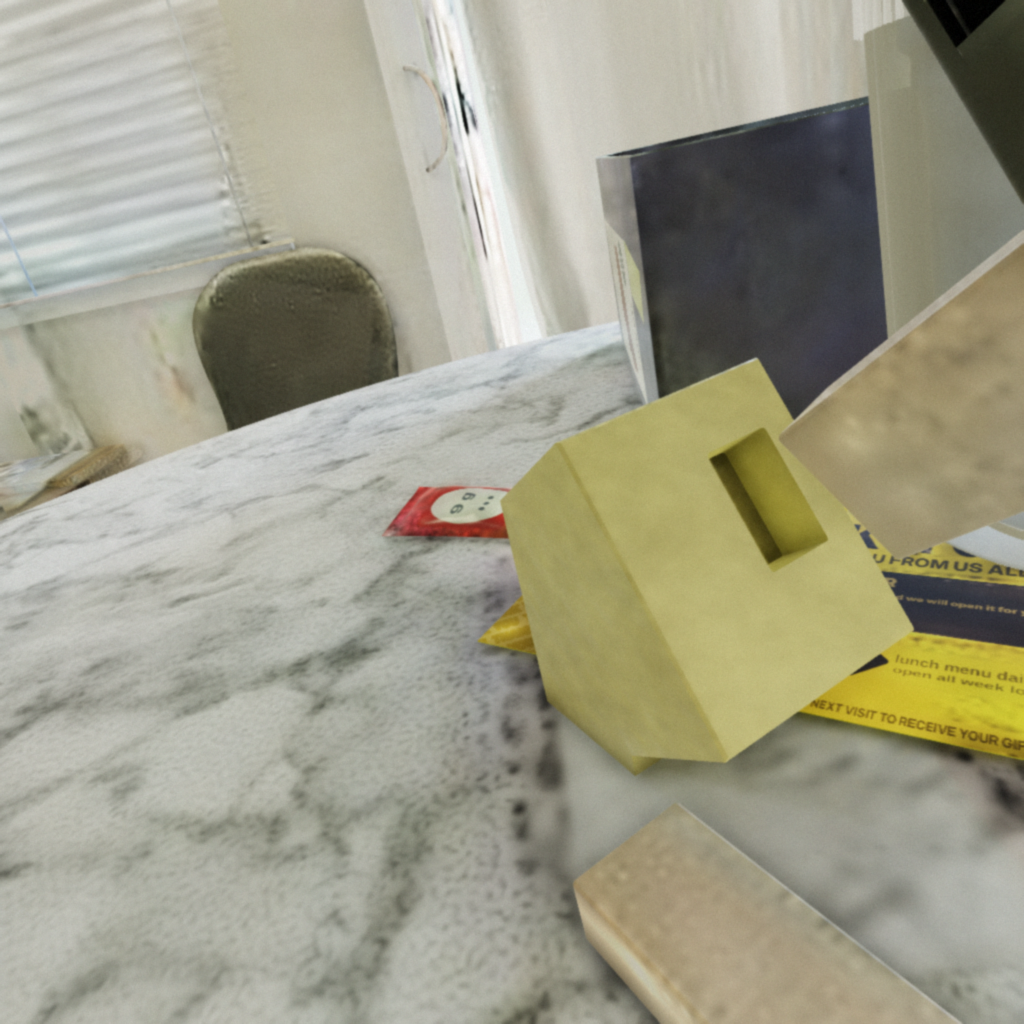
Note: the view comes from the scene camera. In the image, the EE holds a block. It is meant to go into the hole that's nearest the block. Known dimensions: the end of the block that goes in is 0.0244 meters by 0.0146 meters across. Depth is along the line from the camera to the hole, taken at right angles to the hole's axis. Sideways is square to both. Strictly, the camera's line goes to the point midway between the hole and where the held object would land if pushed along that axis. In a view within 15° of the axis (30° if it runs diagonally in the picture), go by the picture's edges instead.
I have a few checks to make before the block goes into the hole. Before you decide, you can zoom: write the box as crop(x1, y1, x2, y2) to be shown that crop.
crop(494, 240, 1024, 770)
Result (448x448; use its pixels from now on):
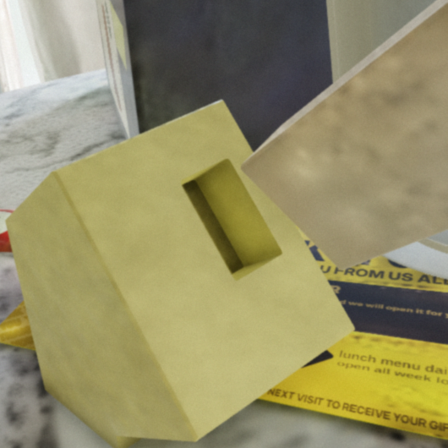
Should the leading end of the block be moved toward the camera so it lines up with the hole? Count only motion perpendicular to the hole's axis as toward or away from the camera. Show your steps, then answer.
Leading end at (310, 195), hole at (231, 217)
Gap along the axis ≈ 30.2 mm
Pushed straight in, it lands at (210, 239)
Its miss has a component of 29.2 px toward the camera
Scale that way ≈ 3.65 px/mm
Offset = 29.2 / 3.65 = 8.0 mm
So: no
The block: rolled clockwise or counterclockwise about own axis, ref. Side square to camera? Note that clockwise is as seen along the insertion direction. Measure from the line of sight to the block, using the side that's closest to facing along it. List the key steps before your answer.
Across its leading end, its midline runs from (260, 145) to (361, 246)
Square to the camera, that would run from (270, 138) to (351, 254)
So it's rolled about 13° counterclockwise
So: counterclockwise
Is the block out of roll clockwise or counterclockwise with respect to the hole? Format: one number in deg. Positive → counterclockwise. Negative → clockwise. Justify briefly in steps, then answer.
Across its leading end, its midline runs from (260, 145) to (361, 246)
Matched to the hole, that would run from (271, 137) to (350, 255)
So it's rolled about 14° counterclockwise
So: 14
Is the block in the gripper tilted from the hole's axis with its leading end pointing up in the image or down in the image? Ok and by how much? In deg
down, 5°
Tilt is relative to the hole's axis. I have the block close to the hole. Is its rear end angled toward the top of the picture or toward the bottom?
Top
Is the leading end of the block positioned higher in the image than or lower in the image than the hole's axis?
lower
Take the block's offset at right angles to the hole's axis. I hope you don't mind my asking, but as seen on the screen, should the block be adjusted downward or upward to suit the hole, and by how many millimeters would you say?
Upward, 2.4 mm
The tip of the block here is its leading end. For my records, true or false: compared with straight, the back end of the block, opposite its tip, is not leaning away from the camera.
True
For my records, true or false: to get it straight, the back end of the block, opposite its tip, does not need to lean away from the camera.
False
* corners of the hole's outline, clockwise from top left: (179, 181), (228, 157), (283, 253), (235, 281)
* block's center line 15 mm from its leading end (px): (373, 157)
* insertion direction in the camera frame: [-0.29, 0.27, 0.92]
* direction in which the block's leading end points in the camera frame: [-0.21, 0.33, 0.92]
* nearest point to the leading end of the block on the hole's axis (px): (333, 169)
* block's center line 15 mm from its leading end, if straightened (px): (381, 163)
